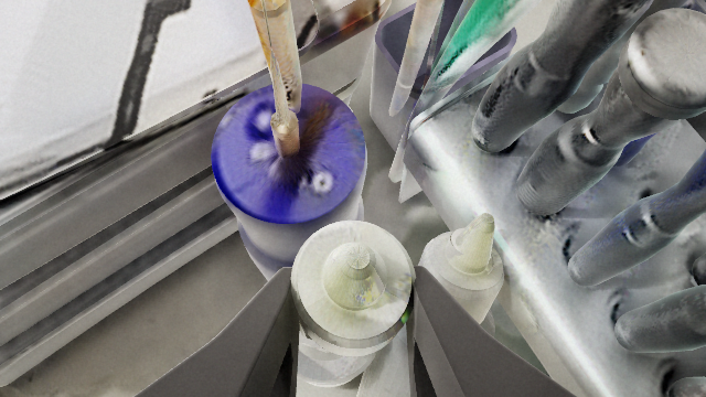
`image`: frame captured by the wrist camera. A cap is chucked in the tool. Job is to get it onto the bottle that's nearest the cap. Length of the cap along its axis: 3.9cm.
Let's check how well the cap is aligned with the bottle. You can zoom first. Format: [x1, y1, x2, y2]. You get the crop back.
[240, 187, 450, 397]
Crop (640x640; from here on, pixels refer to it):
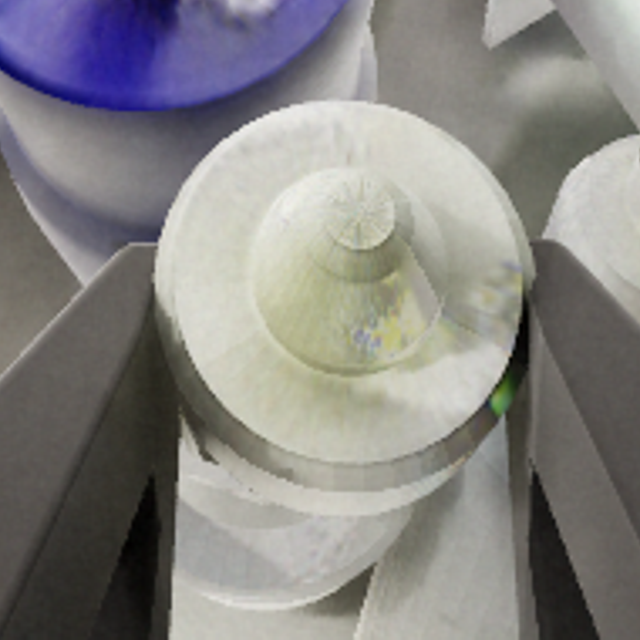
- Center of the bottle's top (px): (251, 387)
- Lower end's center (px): (335, 347)
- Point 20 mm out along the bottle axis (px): (238, 360)
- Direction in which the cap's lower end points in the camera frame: [-0.01, 0.34, 0.94]
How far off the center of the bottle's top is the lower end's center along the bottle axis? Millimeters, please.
Unclear when looking along the axis: about 21 to 38 mm. A side view would settle it.
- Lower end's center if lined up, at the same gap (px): (227, 338)
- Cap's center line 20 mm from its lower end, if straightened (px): (334, 305)
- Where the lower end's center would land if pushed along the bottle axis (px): (336, 394)
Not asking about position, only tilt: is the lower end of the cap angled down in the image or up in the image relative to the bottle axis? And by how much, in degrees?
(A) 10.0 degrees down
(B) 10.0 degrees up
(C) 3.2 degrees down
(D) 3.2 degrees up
C
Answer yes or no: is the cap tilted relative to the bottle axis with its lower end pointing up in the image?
No
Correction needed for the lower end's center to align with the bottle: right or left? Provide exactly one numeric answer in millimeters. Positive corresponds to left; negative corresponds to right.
7.3
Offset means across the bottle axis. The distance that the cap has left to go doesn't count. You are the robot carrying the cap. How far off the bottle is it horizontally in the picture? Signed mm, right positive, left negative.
+7.3 mm
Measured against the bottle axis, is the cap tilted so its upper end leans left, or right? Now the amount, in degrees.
0.8 degrees right
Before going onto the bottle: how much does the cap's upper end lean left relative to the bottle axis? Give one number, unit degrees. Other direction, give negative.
-0.8
